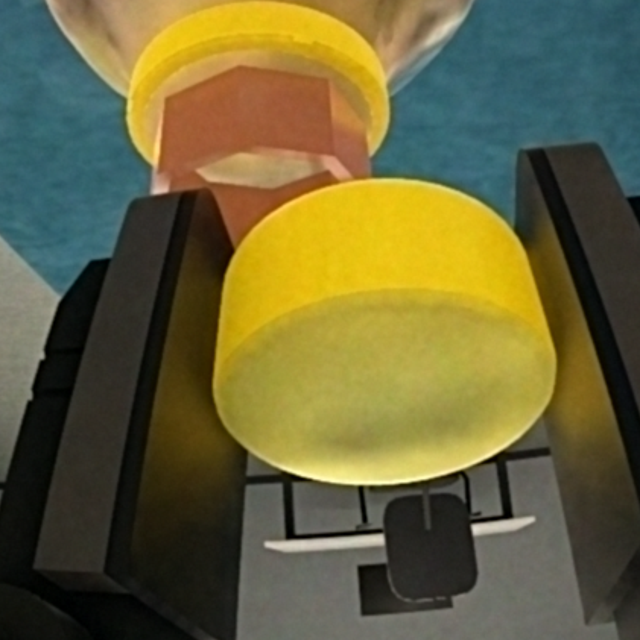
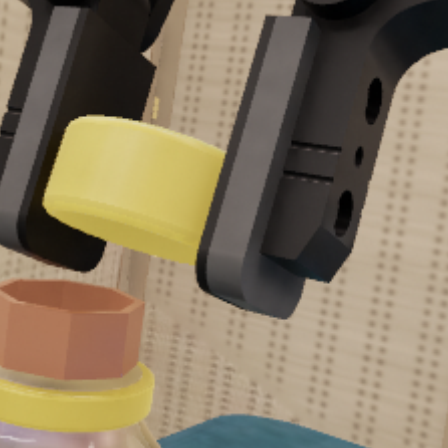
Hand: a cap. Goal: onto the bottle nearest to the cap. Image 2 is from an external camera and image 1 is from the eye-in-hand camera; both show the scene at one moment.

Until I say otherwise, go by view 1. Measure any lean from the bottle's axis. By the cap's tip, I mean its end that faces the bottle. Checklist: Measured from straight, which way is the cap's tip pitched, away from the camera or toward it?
The tip is pitched 18.1° away from the camera.
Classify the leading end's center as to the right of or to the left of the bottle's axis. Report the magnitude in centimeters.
Right, 1.1 cm
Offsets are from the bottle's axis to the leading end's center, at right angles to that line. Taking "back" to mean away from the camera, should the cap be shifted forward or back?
back
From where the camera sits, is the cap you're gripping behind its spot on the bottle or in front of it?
In front
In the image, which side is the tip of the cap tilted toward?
Right
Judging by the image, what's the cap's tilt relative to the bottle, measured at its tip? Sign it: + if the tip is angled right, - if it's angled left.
2.0°
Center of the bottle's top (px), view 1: (258, 211)
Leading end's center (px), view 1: (377, 292)
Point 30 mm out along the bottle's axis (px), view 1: (266, 503)
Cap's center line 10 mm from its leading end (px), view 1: (385, 376)
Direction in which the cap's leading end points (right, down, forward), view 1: [-0.05, -0.72, 0.69]
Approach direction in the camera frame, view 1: [-0.08, -0.90, 0.43]
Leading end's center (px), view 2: (137, 240)
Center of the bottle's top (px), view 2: (66, 294)
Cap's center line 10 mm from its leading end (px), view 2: (157, 175)
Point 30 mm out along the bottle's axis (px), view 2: (90, 98)
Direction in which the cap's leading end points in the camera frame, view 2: [-0.30, 0.94, -0.15]
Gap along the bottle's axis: 1.1 cm
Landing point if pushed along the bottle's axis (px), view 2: (128, 311)
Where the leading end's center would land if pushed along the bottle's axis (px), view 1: (368, 199)
